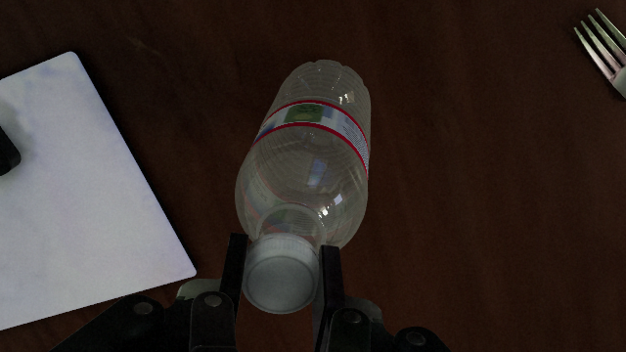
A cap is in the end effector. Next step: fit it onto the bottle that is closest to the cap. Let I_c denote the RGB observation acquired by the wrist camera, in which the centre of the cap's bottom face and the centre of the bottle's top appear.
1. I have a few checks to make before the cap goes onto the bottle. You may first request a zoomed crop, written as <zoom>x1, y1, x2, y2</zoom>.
<zoom>210, 150, 390, 330</zoom>
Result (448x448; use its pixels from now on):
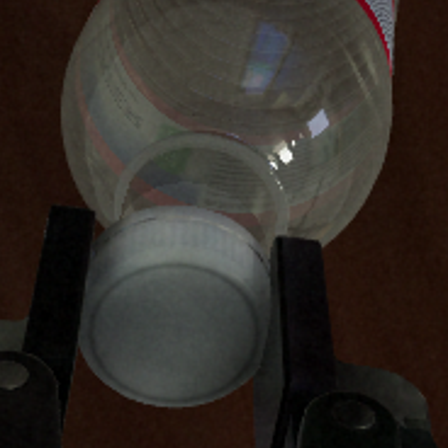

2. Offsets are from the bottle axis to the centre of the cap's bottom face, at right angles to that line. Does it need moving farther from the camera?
Yes.

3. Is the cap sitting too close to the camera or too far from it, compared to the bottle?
Too close

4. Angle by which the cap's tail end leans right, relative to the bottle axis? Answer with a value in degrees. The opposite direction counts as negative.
7

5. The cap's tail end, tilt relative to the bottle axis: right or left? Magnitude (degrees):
right, 7°
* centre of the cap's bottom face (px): [176, 286]
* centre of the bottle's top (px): [191, 248]
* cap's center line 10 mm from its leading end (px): [174, 327]
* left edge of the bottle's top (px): [116, 229]
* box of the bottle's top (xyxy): [115, 181, 267, 311]
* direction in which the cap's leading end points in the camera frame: [-0.03, -0.43, 0.90]
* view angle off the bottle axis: 34°
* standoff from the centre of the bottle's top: 17 mm
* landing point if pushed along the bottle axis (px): [192, 226]
